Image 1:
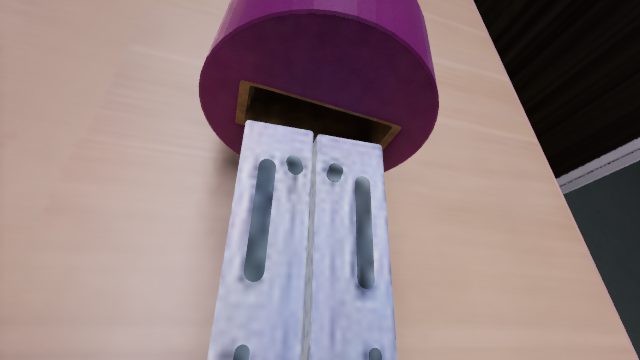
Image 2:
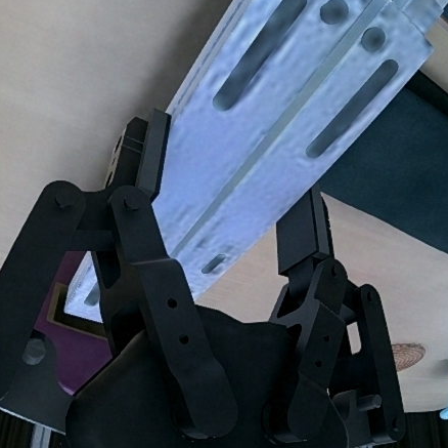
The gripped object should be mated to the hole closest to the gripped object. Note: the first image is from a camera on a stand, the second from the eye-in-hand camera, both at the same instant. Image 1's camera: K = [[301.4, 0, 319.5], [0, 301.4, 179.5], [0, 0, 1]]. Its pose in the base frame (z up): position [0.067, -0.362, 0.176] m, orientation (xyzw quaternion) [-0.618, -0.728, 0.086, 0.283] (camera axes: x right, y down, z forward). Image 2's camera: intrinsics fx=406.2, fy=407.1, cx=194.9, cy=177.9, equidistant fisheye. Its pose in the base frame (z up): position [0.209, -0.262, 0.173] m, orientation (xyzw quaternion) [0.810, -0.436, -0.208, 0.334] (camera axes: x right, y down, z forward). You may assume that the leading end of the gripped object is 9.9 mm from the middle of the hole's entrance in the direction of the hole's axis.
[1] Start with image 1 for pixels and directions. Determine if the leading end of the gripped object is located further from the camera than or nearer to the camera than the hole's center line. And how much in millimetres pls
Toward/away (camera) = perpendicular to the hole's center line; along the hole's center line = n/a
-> Further, 1.6 mm

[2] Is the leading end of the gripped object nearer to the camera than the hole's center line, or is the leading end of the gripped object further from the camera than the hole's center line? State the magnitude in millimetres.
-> Further, 1.6 mm

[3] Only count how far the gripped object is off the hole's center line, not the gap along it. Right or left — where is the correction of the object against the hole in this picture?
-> Right

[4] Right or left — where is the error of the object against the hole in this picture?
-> Left

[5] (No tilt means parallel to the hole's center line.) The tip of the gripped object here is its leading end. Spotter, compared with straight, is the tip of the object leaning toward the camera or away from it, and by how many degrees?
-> Toward the camera, 5°

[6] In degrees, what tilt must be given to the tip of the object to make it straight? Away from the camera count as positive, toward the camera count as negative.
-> +5°

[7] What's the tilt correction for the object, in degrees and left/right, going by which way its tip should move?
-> 3° right

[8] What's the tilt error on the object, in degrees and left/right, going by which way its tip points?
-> 3° left

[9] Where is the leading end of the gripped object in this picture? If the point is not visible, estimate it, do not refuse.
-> (312, 143)

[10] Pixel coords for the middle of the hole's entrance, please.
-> (317, 124)

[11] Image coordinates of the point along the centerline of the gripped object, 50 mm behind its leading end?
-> (307, 253)

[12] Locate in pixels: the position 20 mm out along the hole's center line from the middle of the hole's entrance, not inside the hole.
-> (313, 159)

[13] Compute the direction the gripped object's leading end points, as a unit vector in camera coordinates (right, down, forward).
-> [0.03, -0.90, 0.44]

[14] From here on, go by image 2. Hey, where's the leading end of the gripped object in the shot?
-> (111, 312)

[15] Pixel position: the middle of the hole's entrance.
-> (104, 319)

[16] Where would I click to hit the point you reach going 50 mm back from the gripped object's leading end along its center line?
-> (141, 274)

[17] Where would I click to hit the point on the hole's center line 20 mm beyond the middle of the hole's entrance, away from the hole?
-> (116, 309)

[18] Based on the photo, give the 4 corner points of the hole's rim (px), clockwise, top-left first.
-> (61, 285), (151, 316), (148, 349), (52, 320)

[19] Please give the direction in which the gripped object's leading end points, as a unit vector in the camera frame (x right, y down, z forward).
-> [-0.47, 0.64, 0.60]

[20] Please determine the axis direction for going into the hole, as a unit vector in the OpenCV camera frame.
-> [-0.53, 0.57, 0.63]

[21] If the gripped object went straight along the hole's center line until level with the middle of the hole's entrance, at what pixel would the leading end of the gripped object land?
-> (106, 316)

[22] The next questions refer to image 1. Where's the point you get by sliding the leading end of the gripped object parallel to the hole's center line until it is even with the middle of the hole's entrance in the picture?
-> (314, 126)

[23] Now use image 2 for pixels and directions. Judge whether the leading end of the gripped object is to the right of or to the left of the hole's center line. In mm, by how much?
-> Right, 0.8 mm
